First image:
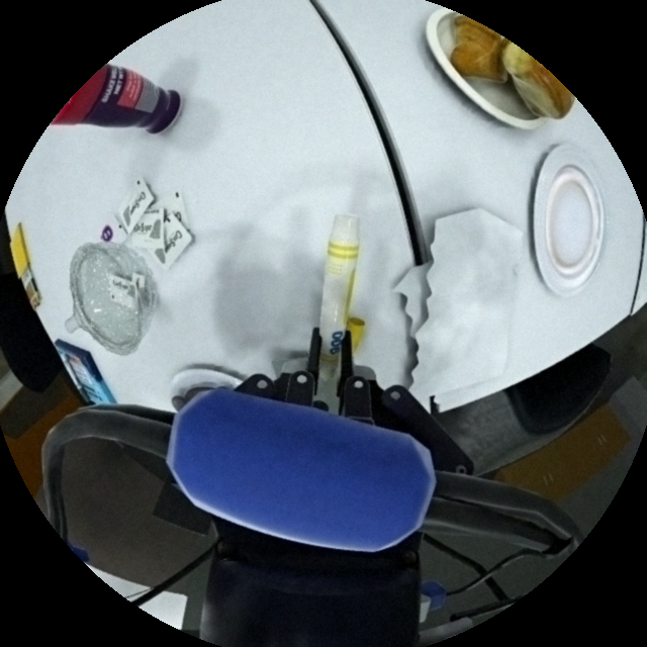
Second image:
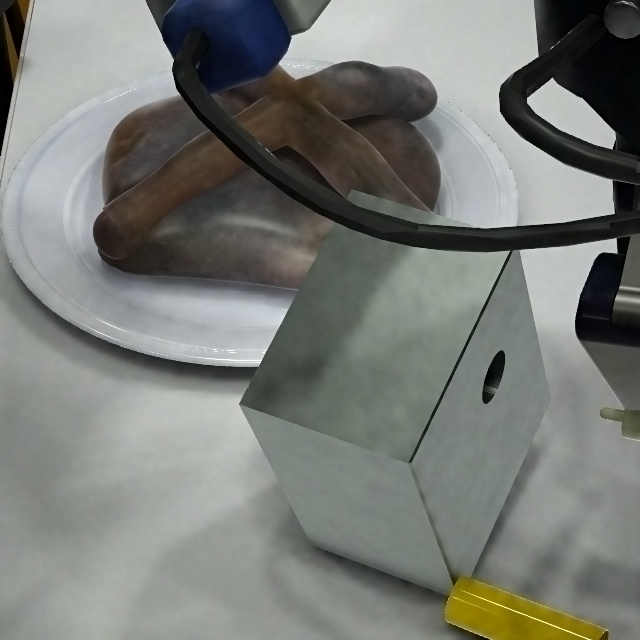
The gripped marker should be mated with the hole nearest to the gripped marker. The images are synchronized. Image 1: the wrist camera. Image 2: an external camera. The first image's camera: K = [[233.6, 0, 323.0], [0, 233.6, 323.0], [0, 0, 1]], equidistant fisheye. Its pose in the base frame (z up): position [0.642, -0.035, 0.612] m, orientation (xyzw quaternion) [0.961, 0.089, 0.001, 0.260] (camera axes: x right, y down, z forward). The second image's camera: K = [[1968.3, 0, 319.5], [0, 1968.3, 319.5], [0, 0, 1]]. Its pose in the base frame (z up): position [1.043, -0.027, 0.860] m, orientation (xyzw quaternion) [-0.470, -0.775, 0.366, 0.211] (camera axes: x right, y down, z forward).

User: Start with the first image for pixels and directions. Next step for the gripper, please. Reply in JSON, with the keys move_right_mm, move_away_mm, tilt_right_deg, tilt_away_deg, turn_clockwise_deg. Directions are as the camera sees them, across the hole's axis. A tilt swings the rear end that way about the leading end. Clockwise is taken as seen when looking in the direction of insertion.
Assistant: {"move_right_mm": 0.6, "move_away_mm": -0.5, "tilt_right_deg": 4, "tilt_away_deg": 6, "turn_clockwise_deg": 0}
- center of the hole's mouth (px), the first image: [319, 407]
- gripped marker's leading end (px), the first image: [325, 380]
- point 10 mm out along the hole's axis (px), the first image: [321, 400]
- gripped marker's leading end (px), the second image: [599, 412]
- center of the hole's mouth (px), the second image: [493, 377]
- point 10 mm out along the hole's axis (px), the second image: [526, 387]
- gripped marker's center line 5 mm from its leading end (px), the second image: [617, 415]
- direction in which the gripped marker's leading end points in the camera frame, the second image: [-0.91, -0.16, 0.37]
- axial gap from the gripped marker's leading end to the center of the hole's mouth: 31.6 mm
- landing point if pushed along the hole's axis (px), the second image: [494, 377]
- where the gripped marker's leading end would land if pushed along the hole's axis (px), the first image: [318, 407]

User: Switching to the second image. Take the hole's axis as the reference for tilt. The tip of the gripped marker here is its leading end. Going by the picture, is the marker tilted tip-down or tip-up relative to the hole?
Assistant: tip-down

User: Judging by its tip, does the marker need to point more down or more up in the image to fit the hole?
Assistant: up

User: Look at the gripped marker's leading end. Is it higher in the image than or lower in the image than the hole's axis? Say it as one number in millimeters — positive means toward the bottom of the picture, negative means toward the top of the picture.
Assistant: 0.0
